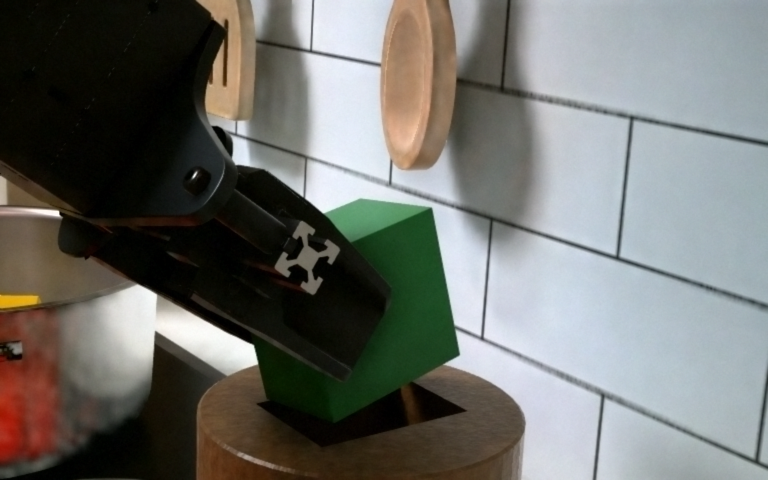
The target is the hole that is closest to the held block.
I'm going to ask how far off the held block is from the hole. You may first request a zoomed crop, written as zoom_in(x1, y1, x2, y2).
zoom_in(190, 110, 560, 480)
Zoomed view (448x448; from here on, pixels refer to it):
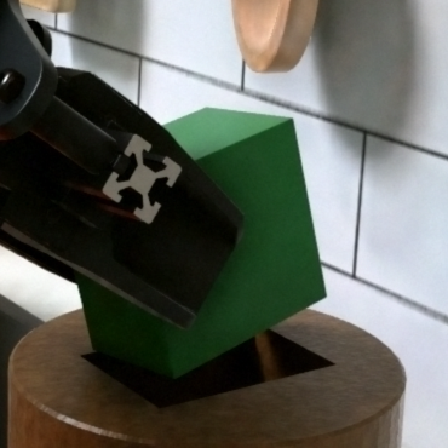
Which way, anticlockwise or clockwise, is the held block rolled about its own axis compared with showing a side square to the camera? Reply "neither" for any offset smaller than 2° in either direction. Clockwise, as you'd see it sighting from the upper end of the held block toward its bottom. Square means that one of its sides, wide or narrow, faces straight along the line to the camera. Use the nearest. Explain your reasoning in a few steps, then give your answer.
Across its bottom, its midline runs from (131, 364) to (283, 285)
Square to the camera, that would run from (112, 345) to (308, 302)
So it's rolled about 35° anticlockwise
=> anticlockwise
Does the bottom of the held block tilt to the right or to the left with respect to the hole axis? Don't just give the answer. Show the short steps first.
Bottom at (210, 323)
10 mm back along its center line: (200, 275)
If it were straight, that would be at (212, 274)
The difference has a component of 12.3 px to the left
At about 5.26 px/mm, that's 12.3 / 5.26 = 2.3 mm
Its upper end leans asin(2.3 / 10) = 13° that way, so its bottom points to the right
=> right
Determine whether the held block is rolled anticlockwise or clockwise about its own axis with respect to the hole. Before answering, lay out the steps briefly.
Across its bottom, its midline runs from (131, 364) to (283, 285)
Matched to the hole, that would run from (127, 362) to (288, 287)
So it's rolled about 4° anticlockwise
=> anticlockwise
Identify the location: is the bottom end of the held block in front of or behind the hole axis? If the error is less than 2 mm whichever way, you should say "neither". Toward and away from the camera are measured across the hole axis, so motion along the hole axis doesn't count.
neither
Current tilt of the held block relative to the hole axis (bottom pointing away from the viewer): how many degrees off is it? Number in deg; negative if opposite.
3
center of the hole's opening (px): (208, 360)
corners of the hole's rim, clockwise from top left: (79, 355), (249, 318), (336, 364), (159, 408)
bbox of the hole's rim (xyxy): [79, 318, 336, 408]
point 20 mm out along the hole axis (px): (212, 261)
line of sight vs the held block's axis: 67°
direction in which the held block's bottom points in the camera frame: [0.19, 0.94, 0.29]
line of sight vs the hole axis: 68°
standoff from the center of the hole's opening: 7.4 mm
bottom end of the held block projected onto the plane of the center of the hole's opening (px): (209, 359)
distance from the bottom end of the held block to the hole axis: 0.4 mm
